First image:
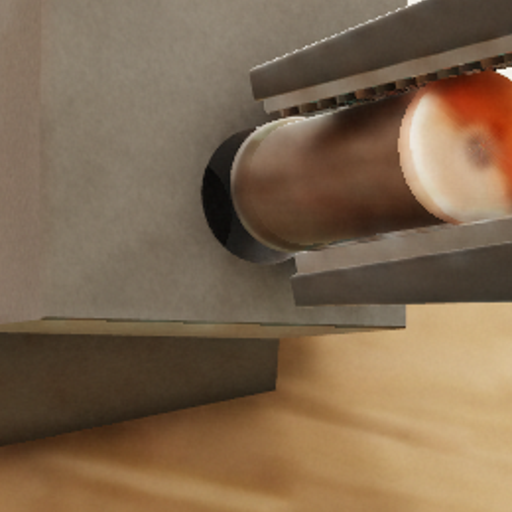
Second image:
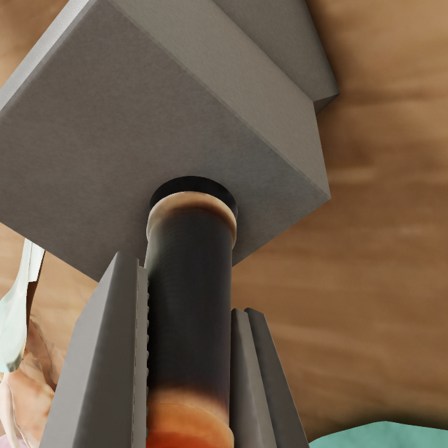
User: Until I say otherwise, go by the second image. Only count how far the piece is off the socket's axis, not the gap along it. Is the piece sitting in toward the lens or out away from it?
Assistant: in
